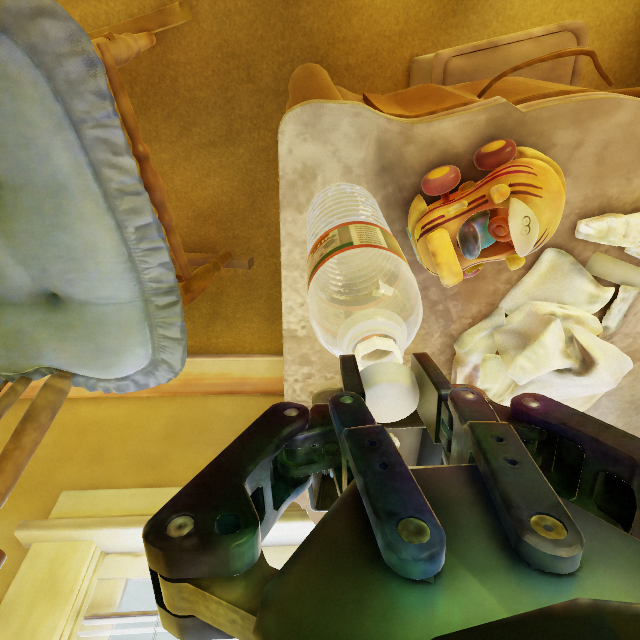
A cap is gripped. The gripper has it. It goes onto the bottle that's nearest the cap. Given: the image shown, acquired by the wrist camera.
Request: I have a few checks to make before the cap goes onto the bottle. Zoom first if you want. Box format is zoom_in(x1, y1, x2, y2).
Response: zoom_in(330, 310, 430, 410)
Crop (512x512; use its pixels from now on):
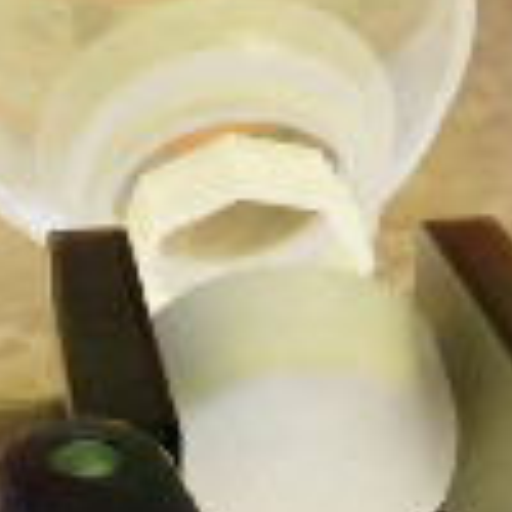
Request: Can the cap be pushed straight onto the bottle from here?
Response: Yes. It's lined up and straight, so guide it straight on.
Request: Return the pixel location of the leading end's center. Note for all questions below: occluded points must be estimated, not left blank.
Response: (274, 381)
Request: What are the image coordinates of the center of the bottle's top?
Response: (249, 280)
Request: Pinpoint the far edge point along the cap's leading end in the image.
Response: (300, 487)
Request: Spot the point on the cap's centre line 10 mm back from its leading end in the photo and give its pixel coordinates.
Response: (293, 471)
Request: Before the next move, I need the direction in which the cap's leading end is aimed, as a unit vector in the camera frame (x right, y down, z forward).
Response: [-0.02, -0.60, 0.80]
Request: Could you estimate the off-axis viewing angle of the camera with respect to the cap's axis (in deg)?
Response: 47
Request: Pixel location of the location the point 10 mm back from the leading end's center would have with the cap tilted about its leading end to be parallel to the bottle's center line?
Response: (296, 469)
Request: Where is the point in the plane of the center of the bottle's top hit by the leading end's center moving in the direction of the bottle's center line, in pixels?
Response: (249, 279)
